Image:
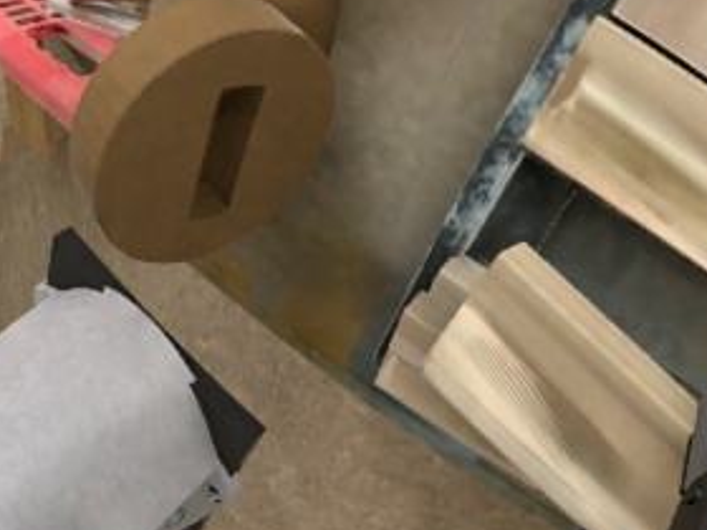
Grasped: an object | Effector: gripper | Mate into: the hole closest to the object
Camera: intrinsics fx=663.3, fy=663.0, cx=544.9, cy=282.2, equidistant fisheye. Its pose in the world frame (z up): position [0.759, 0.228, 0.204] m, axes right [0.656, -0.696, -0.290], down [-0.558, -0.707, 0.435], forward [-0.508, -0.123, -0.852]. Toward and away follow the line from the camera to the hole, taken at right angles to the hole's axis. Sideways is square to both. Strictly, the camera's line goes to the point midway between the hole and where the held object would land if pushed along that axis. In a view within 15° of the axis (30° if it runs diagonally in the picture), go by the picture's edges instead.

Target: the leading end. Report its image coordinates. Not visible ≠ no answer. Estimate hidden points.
(467, 308)

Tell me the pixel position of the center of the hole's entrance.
(224, 155)

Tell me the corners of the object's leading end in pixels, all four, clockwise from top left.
(499, 251), (525, 239), (442, 354), (415, 371)

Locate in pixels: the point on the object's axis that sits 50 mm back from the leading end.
(603, 437)

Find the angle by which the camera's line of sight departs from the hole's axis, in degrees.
50 deg

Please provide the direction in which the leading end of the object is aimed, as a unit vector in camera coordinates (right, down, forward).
[-0.72, -0.67, 0.15]

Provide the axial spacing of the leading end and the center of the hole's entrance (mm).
84.4 mm

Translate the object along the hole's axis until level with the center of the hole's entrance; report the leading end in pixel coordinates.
(289, 129)

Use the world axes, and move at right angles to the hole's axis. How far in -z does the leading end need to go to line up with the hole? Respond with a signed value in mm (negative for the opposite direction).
-22.8

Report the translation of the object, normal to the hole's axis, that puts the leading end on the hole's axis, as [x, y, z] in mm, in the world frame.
[-7.6, 4.8, 22.8]

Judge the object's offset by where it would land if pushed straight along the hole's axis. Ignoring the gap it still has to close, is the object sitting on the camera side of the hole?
No

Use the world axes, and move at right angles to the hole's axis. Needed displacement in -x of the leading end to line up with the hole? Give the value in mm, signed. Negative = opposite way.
+7.6

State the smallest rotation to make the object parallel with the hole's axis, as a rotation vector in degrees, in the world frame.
[-3, 0, 2]

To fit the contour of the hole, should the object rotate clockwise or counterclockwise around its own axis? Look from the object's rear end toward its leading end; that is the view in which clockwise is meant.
Counterclockwise

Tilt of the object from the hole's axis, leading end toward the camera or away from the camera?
Toward

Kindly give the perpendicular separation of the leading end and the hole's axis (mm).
24.5 mm

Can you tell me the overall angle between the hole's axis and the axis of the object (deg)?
4 deg
